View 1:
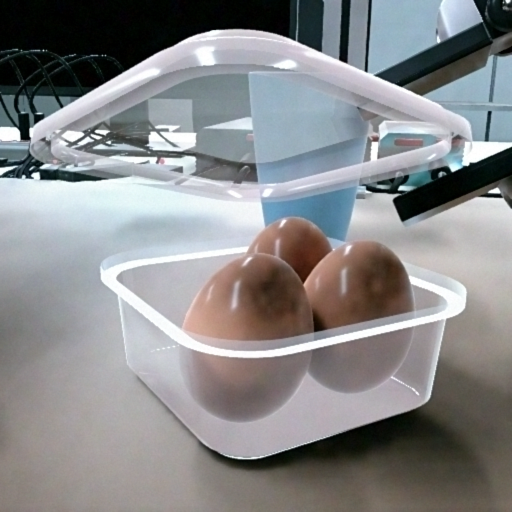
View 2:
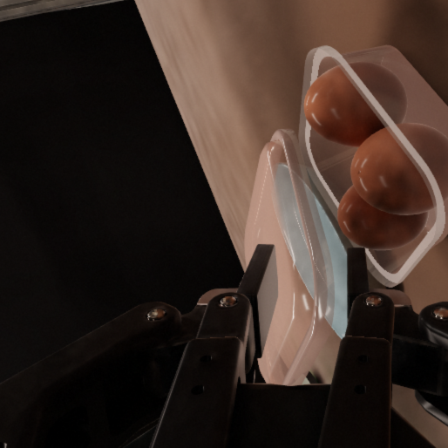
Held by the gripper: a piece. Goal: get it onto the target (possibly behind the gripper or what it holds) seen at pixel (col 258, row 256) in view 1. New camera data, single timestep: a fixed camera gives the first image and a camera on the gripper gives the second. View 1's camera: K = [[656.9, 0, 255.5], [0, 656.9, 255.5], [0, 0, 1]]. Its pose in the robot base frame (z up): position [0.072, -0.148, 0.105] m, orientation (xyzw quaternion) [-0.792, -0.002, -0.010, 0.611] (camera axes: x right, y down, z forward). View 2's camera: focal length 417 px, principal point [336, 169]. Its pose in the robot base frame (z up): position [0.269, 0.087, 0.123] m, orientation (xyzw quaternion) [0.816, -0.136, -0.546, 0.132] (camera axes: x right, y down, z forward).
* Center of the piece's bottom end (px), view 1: [247, 155]
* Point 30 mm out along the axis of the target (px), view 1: [260, 157]
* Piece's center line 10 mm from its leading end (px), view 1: [248, 122]
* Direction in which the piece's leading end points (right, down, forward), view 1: [-0.01, 0.99, -0.13]
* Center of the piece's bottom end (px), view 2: [287, 259]
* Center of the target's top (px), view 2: [342, 226]
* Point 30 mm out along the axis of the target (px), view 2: [288, 252]
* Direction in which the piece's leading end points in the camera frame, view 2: [0.93, 0.02, 0.36]
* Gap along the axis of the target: 31 mm
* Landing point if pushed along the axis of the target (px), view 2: [341, 232]
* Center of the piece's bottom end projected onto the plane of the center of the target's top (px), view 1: [246, 258]

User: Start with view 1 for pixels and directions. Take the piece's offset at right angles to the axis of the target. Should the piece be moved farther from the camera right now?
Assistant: Yes

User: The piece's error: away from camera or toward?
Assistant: Toward the camera.

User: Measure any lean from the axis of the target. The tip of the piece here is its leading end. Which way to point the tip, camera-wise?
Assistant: Away from the camera.

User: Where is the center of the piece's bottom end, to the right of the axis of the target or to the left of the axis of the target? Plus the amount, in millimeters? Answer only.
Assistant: 4 mm left

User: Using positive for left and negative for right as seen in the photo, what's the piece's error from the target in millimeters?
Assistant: +4 mm
